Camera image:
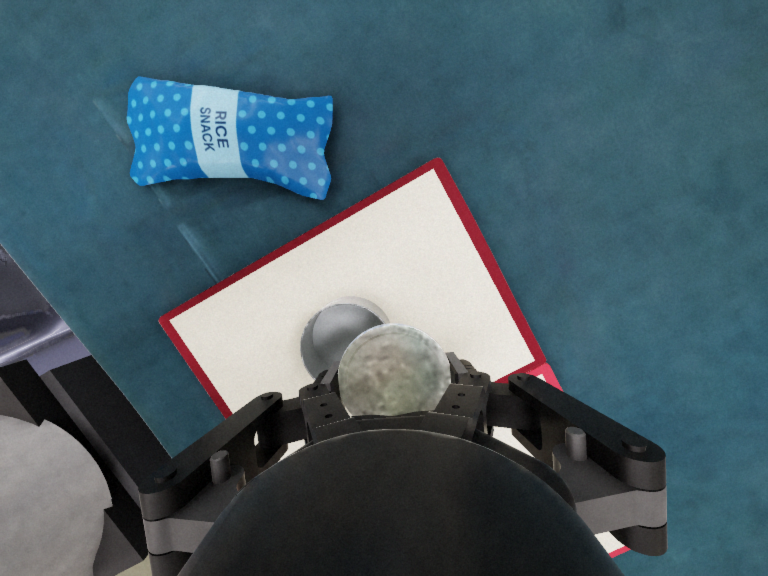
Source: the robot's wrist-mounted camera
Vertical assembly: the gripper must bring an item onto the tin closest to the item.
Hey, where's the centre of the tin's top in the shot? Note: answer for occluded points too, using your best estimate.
(346, 349)
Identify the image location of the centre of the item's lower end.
(394, 378)
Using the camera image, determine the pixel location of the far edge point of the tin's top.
(339, 393)
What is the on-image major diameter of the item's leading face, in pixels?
113
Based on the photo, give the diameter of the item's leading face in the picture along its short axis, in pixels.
107
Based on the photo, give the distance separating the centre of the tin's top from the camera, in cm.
18.5 cm
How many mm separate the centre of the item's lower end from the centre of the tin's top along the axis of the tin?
27 mm
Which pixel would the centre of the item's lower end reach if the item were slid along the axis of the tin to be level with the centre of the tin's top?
(393, 358)
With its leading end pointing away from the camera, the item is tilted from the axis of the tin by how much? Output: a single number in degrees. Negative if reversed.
2
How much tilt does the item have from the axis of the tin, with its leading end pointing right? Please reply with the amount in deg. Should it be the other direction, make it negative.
1
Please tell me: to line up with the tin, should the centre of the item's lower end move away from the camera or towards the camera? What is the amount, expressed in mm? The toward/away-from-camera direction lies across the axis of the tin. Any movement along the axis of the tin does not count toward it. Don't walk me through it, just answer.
1 mm towards
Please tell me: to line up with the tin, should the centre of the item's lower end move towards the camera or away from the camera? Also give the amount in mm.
1 mm towards
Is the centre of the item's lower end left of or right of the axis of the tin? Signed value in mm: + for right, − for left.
29
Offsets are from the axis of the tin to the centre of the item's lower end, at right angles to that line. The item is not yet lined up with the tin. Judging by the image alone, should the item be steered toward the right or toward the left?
Toward the left
